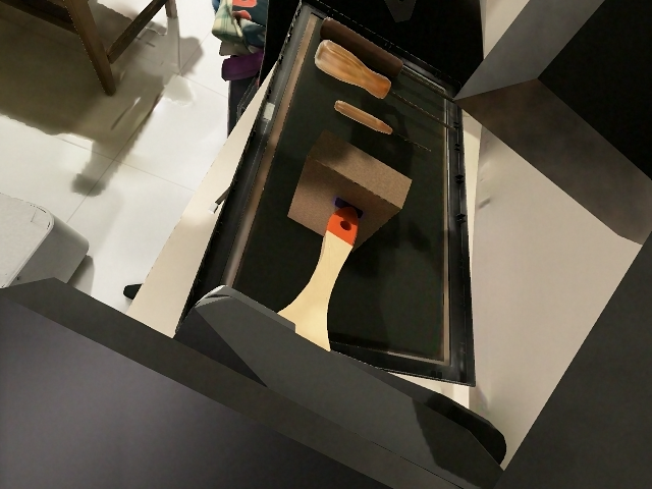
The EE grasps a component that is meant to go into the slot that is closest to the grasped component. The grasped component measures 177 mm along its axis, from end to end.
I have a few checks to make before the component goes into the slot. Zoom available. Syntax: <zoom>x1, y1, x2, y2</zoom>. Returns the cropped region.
<zoom>280, 180, 400, 300</zoom>
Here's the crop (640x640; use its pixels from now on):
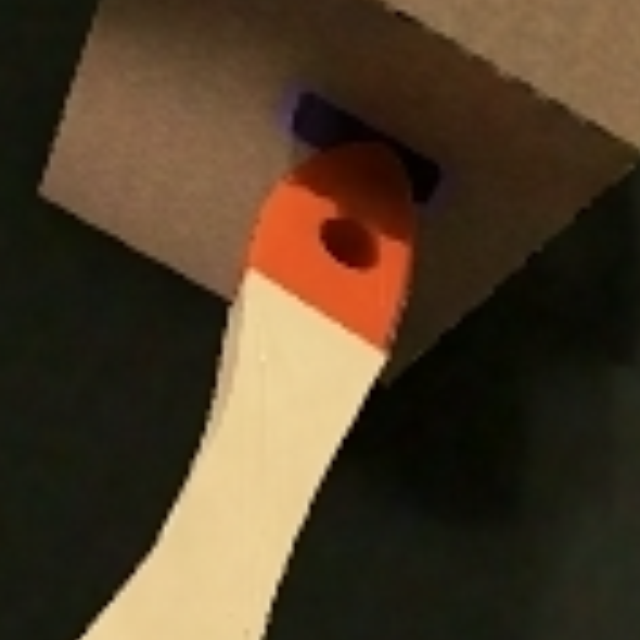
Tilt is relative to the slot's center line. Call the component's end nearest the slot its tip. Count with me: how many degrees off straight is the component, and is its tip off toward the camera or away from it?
13 degrees, away from the camera.
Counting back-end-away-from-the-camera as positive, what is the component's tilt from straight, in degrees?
-13 degrees
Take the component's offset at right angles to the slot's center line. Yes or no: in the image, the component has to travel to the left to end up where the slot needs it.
Yes
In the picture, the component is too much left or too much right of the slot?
Too much right
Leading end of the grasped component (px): [380, 160]
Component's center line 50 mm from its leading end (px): [259, 410]
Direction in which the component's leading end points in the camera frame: [0.36, -0.69, 0.63]
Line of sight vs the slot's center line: 54°
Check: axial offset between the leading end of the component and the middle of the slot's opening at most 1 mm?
Yes
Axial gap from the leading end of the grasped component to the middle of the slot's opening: 0.8 mm
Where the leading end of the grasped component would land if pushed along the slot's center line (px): [382, 156]
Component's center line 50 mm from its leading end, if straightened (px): [242, 453]
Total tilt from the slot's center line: 13°
